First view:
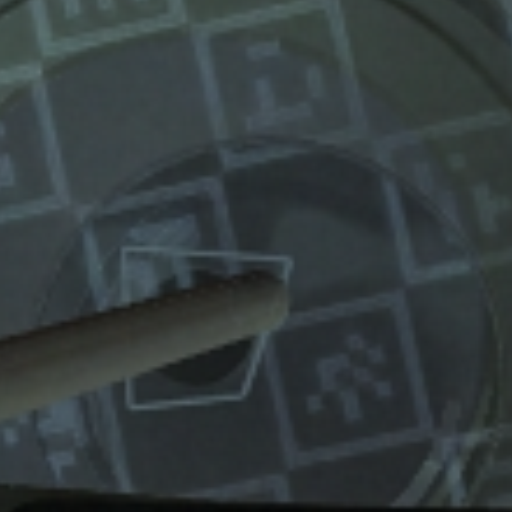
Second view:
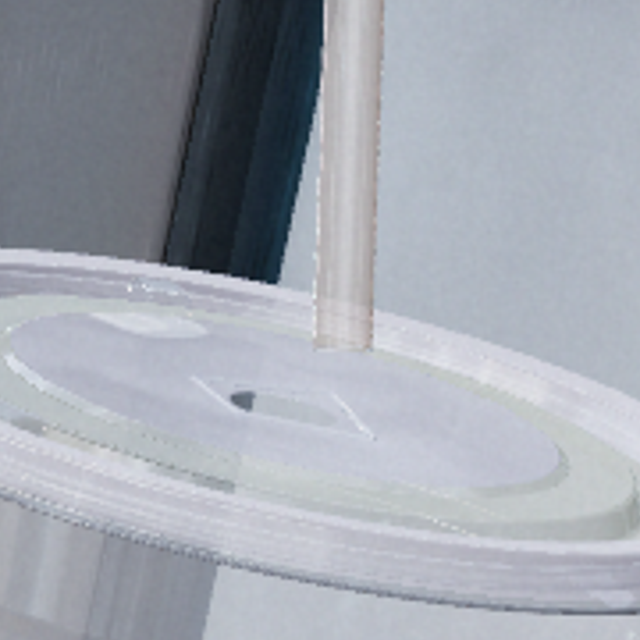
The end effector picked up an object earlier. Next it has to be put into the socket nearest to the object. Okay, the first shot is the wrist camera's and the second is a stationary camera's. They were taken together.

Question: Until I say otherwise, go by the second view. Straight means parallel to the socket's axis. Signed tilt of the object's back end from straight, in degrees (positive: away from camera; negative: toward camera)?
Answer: +7°

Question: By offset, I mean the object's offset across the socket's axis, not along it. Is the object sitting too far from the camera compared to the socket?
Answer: No

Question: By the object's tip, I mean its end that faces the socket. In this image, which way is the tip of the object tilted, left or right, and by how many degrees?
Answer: Right, 10 degrees

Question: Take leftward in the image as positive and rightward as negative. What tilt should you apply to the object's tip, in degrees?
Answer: 10°

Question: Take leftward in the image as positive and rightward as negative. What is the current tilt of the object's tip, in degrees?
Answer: -10°

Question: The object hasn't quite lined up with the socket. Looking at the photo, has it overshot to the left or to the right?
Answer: It has overshot to the right.

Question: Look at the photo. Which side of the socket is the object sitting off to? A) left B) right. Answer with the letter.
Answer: B
